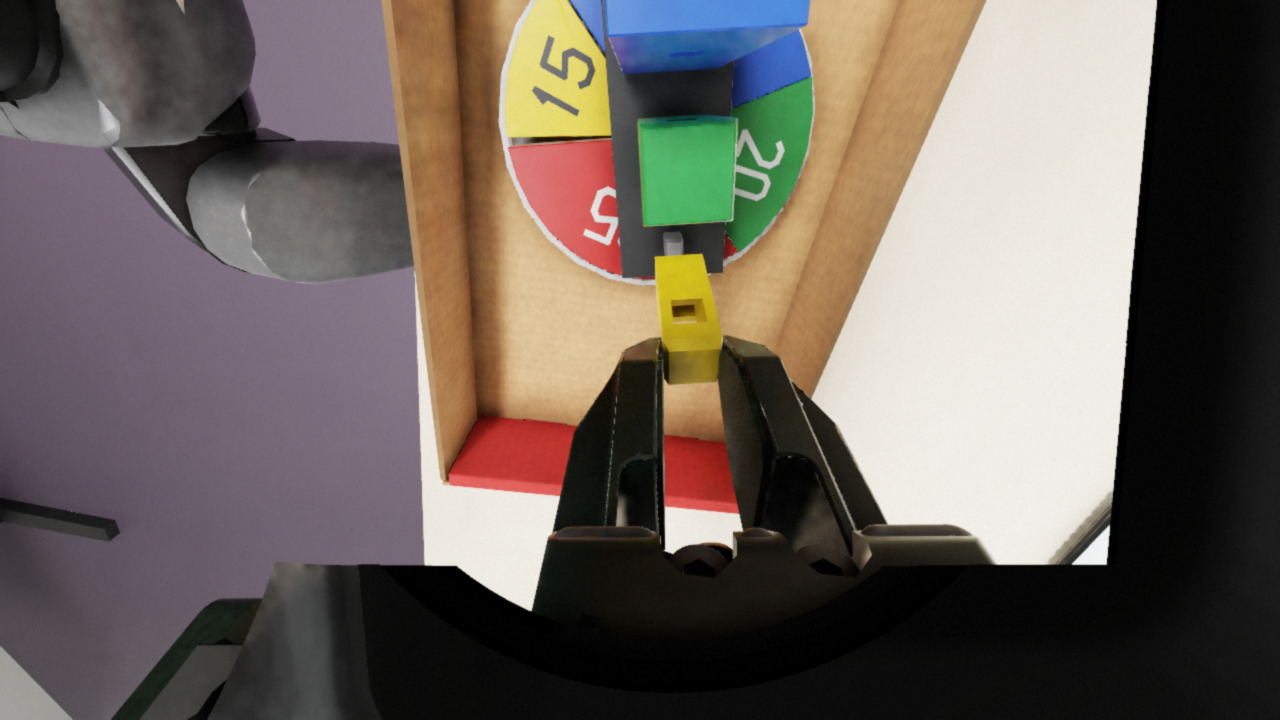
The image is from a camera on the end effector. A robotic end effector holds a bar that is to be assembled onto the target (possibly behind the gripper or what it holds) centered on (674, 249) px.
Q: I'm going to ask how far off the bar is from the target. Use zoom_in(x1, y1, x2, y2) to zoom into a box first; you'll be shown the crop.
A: zoom_in(620, 220, 760, 360)
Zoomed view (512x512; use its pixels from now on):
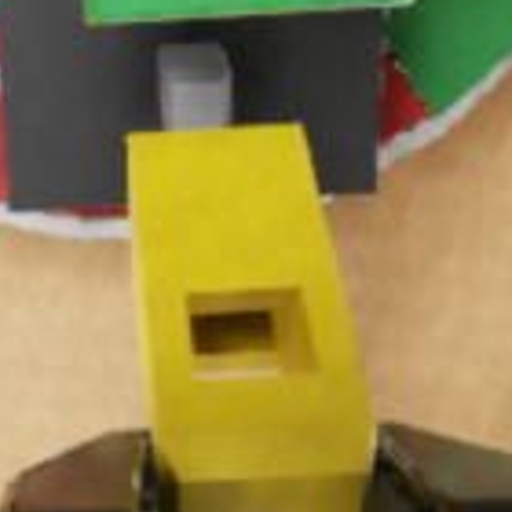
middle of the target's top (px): (199, 108)
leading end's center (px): (213, 200)
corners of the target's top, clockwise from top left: (168, 80), (229, 77), (229, 136), (170, 139)
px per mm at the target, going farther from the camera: 10.1
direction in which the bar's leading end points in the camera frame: [-0.03, -0.72, 0.70]
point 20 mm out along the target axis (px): (217, 175)
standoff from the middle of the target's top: 25 mm
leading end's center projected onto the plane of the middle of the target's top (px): (191, 111)

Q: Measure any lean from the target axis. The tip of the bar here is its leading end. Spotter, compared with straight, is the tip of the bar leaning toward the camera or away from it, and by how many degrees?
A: Toward the camera, 15°

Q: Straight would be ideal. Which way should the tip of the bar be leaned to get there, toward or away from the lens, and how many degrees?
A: Away from the lens, 15°

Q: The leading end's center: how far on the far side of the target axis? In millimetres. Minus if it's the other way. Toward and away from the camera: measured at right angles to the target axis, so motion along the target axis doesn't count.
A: 0

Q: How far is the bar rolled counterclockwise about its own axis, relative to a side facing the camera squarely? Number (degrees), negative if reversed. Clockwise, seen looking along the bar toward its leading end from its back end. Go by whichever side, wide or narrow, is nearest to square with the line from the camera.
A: -8

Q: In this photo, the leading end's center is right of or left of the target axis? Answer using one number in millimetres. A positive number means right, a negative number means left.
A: -1
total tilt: 15 degrees
